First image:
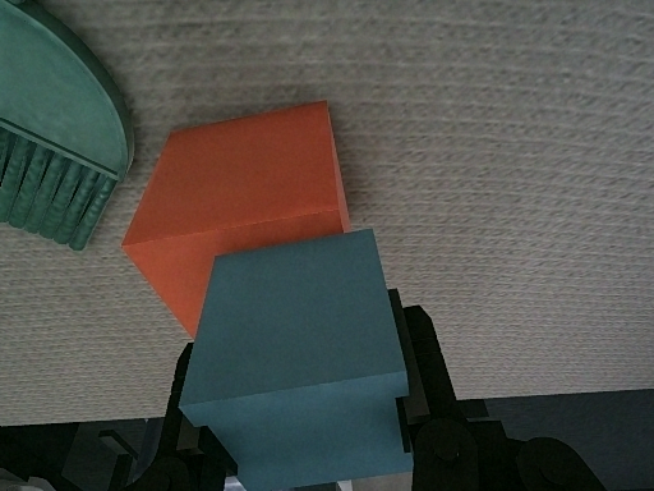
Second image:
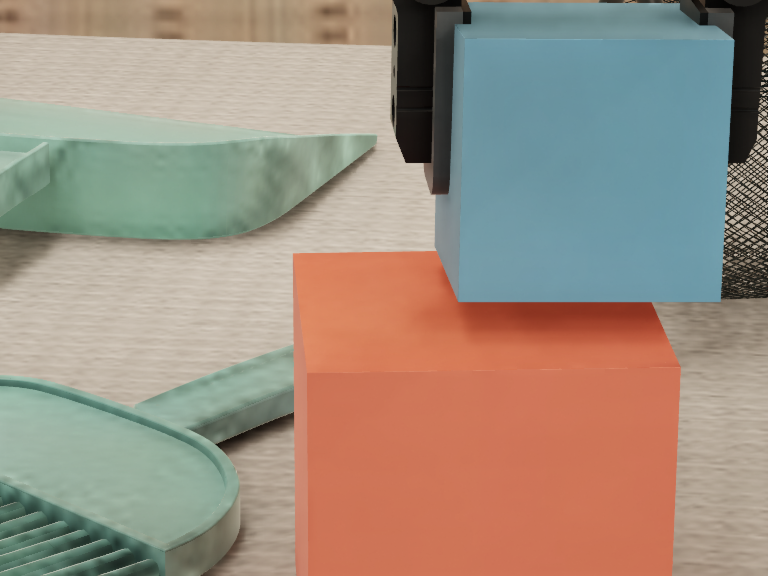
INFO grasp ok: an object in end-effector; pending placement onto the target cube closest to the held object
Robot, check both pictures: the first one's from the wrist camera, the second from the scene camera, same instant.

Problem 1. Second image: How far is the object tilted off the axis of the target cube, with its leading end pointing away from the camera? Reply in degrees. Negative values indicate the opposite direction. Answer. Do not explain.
-6
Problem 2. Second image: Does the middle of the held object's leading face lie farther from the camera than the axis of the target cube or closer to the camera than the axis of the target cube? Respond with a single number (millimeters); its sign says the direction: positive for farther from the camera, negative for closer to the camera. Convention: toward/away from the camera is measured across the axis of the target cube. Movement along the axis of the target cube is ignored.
4.3
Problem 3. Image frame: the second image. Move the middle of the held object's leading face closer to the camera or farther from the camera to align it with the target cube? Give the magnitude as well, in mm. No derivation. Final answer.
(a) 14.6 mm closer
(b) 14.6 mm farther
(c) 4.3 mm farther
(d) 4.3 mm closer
d
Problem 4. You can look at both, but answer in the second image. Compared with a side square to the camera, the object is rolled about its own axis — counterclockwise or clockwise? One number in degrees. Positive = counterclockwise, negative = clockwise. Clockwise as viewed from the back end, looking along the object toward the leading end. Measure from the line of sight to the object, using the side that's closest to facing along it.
8
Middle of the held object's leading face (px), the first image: (309, 297)
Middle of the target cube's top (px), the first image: (259, 296)
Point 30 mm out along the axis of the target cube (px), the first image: (253, 372)
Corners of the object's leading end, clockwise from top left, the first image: (214, 255), (372, 226), (388, 331), (261, 351)
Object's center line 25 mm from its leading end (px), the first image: (311, 358)
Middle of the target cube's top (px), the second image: (476, 305)
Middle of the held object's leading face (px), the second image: (572, 273)
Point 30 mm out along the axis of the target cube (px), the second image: (479, 158)
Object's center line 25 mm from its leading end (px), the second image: (576, 147)
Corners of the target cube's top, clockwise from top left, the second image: (290, 252), (629, 247), (682, 364), (305, 370)
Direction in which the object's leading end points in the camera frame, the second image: [-0.02, 0.97, 0.22]
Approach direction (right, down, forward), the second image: [-0.01, 0.95, 0.33]
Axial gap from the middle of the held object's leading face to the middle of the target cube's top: 5.7 mm
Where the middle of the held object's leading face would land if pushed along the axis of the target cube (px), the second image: (571, 300)
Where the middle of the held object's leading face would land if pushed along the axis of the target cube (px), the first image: (309, 284)
